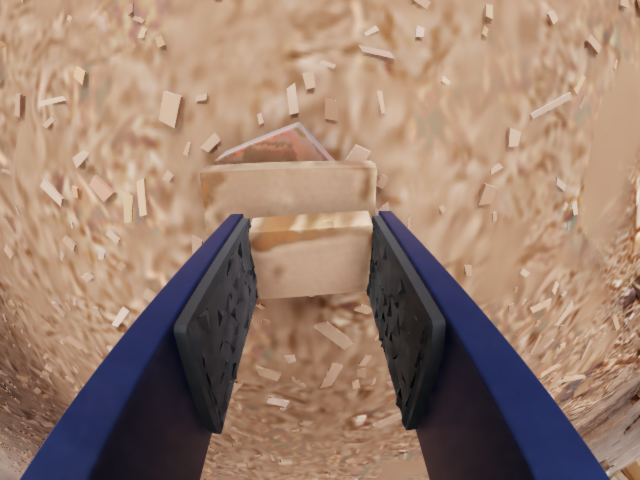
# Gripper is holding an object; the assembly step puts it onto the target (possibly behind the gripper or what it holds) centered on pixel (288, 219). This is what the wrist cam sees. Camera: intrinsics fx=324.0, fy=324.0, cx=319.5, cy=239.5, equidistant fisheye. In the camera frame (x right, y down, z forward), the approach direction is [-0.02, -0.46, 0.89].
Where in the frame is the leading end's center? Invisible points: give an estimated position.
[312, 249]
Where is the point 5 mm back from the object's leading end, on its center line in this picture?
[312, 259]
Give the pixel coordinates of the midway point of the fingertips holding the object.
[311, 257]
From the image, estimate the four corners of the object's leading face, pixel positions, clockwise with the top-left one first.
[250, 217], [368, 210], [366, 276], [263, 283]
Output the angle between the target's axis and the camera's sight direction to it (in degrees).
24°
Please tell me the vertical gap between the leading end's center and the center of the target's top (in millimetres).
8.3 mm
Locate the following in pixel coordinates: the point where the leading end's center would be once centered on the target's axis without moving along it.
[286, 231]
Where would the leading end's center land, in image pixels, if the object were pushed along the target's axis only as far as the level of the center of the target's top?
[312, 236]
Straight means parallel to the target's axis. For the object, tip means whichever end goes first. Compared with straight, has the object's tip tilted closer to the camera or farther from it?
Closer to the camera.
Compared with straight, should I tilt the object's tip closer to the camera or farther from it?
Farther from the camera.
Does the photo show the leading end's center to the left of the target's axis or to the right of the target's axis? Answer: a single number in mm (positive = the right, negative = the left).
7.8
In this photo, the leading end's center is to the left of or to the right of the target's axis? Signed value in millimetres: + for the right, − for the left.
7.8
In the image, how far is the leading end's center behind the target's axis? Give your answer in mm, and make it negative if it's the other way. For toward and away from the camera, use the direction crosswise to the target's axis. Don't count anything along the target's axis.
5.3
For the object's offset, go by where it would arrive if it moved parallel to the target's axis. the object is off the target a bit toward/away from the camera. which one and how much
away, 5.3 mm
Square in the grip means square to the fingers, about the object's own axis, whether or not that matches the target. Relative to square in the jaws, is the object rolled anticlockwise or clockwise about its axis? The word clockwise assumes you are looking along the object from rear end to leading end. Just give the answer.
anticlockwise
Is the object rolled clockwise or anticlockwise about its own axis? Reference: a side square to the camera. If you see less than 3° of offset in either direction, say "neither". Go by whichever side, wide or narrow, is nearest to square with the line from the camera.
anticlockwise
